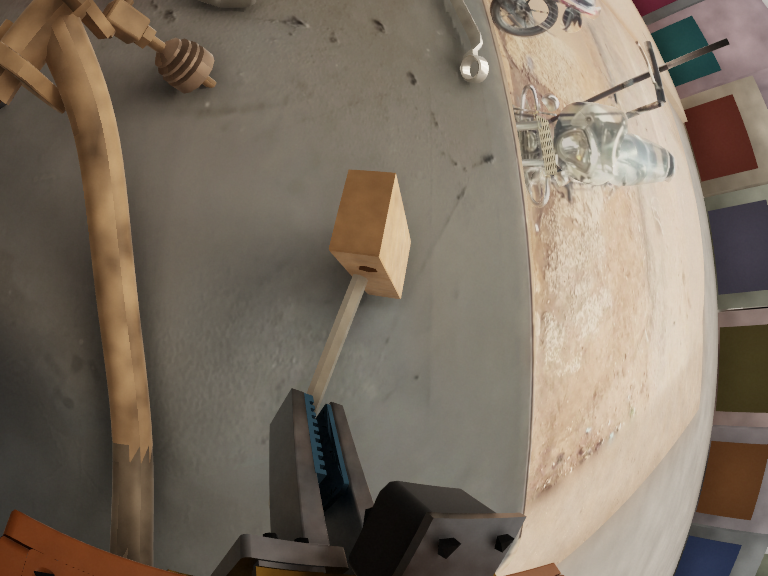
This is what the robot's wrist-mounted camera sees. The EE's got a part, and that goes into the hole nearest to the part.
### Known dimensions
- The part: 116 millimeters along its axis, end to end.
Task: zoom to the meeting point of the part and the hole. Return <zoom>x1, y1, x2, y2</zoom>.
<zoom>320, 240, 420, 340</zoom>
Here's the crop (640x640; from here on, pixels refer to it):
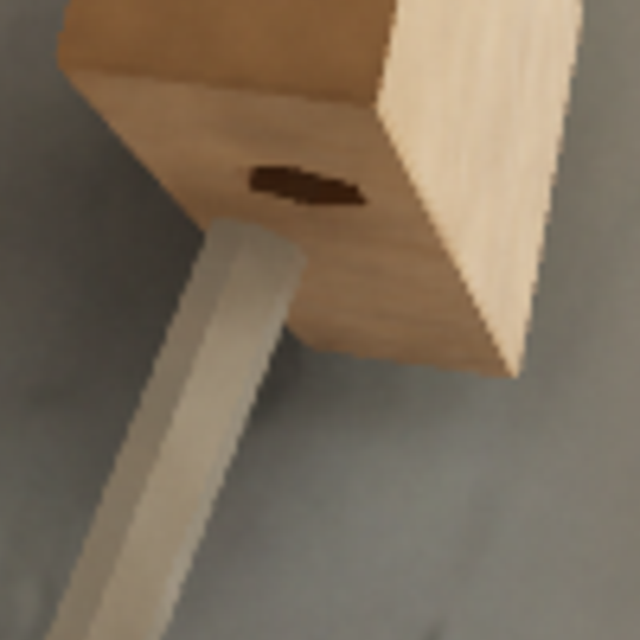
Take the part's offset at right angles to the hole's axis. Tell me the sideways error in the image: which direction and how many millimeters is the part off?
Left, 1.9 mm
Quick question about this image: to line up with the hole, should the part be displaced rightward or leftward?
It should be displaced rightward.
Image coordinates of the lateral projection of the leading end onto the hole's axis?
[295, 215]
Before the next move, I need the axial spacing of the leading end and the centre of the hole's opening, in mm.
1.9 mm
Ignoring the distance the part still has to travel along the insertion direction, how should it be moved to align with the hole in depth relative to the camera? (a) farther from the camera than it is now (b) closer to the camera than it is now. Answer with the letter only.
b
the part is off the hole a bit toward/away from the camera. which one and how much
away, 9.0 mm
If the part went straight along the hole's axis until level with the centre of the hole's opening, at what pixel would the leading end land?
[266, 212]
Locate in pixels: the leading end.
[260, 239]
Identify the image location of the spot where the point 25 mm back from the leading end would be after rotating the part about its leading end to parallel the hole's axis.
[187, 601]
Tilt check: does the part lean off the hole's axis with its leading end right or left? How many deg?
Right, 10°
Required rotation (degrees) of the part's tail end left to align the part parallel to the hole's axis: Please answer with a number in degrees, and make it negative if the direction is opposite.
-10
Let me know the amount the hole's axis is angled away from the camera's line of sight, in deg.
76°
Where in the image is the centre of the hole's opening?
[301, 187]
